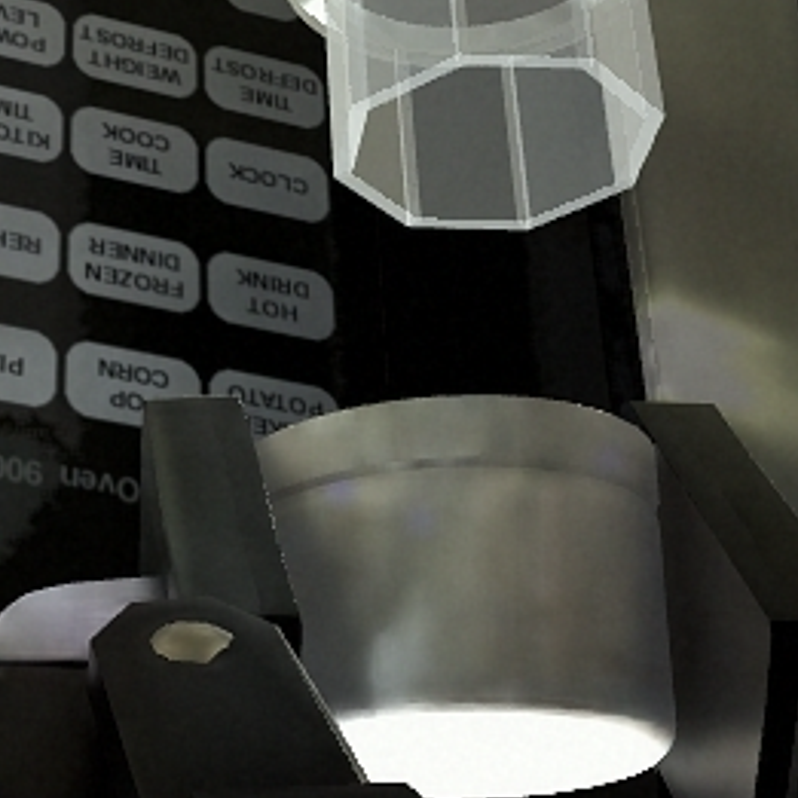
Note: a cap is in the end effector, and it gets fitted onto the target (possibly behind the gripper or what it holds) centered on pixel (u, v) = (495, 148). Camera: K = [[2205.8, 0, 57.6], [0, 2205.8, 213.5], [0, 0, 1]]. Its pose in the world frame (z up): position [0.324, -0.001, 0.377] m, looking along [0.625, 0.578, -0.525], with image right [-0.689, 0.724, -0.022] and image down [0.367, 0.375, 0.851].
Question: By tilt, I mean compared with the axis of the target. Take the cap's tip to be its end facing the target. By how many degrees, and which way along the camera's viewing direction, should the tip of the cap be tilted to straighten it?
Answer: 5° away from the camera
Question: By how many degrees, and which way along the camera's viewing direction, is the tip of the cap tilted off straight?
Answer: 5° toward the camera
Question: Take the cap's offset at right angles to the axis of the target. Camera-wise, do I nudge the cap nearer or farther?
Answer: nearer
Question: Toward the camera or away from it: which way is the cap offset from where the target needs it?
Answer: Away
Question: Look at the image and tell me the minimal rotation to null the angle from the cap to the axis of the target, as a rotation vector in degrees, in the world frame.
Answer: [4, -3, 0]
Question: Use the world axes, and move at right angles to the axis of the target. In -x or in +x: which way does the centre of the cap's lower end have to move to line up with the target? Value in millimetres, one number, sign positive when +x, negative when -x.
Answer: -6.2
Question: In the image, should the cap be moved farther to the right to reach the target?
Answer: Yes
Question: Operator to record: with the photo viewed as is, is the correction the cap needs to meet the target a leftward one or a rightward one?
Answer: Rightward
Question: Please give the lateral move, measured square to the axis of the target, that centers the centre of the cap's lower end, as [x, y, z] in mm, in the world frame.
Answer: [-6.2, 2.3, 0.0]
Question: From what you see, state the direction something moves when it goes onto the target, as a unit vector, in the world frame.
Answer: [0.00, 0.00, -1.00]
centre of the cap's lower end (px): [438, 470]
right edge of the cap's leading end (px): [656, 456]
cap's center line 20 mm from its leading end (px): [458, 738]
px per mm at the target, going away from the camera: 6.8
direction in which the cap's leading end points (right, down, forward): [0.00, -0.90, 0.44]
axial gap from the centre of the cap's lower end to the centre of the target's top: 26.9 mm
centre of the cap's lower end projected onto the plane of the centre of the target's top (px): [415, 167]
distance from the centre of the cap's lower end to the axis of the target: 6.7 mm
